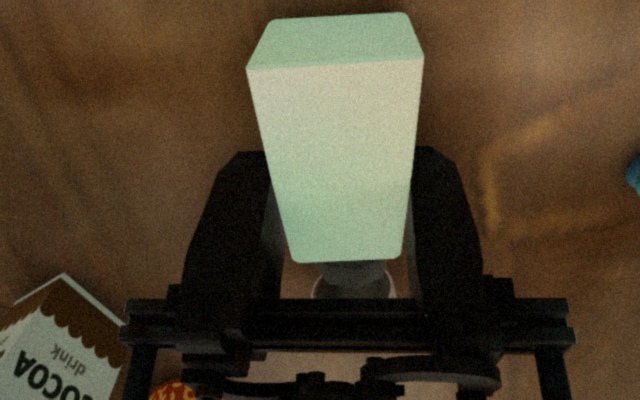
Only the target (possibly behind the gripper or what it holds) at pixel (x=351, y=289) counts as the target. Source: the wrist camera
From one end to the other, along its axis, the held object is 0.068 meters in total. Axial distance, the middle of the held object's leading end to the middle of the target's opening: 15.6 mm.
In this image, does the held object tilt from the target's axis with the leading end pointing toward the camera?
Yes
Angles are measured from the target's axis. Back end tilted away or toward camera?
away
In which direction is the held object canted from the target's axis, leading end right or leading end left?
Left
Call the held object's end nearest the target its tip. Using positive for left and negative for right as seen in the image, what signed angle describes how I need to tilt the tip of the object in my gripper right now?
-10°
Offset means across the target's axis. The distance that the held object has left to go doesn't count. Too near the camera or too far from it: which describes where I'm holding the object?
Too near the camera.
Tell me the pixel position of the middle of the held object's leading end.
[351, 262]
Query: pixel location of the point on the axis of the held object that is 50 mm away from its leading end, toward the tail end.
[343, 108]
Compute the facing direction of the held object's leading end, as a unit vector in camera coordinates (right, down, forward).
[0.07, 0.82, 0.56]
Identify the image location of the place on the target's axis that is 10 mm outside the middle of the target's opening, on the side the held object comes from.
[345, 268]
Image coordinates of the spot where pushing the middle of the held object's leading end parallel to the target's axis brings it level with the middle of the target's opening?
[361, 296]
